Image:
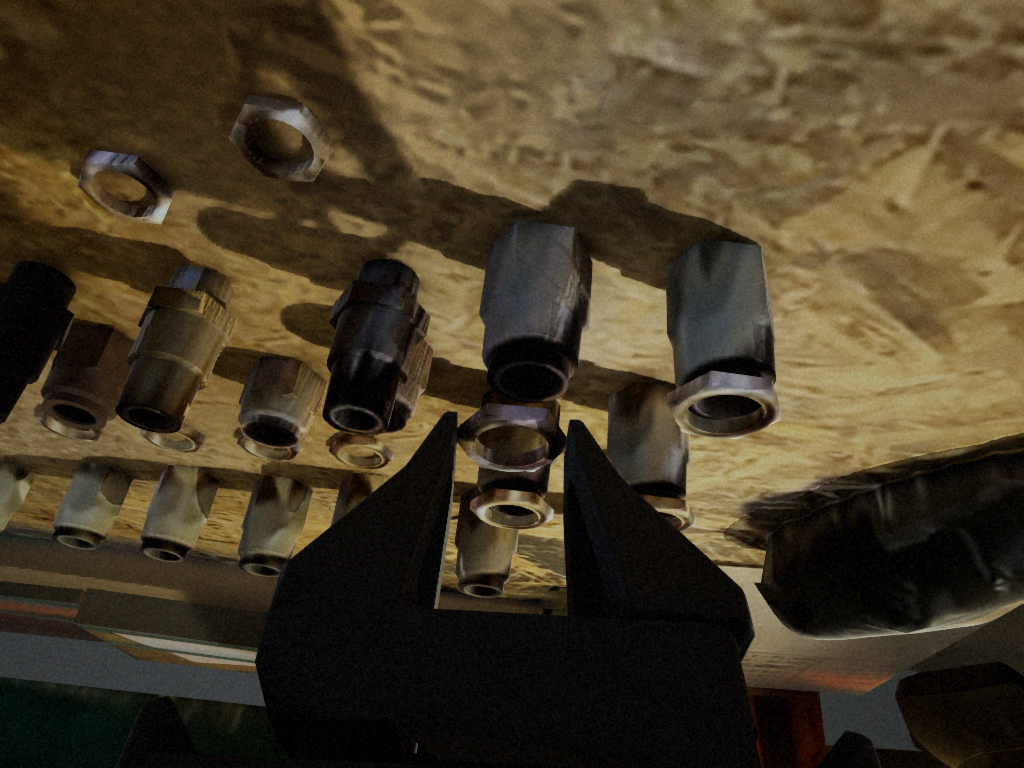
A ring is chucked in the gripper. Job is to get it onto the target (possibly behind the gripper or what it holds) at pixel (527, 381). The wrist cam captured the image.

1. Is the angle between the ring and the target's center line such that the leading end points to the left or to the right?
left
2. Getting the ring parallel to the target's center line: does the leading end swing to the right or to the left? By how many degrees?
3° right
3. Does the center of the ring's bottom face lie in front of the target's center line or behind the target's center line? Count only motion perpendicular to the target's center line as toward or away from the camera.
behind
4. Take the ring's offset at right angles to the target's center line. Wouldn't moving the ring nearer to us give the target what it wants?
Yes
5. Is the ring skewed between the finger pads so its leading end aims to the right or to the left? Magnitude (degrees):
0°
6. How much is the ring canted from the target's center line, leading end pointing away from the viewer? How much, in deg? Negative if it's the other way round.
+5
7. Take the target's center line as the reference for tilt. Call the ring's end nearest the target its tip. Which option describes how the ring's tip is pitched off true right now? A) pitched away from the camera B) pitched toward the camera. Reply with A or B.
A
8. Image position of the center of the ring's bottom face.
x=511, y=433
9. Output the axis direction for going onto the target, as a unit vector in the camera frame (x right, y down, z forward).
[0.10, -0.84, 0.53]
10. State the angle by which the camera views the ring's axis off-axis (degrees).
57
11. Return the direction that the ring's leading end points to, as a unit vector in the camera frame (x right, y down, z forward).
[0.04, -0.80, 0.60]
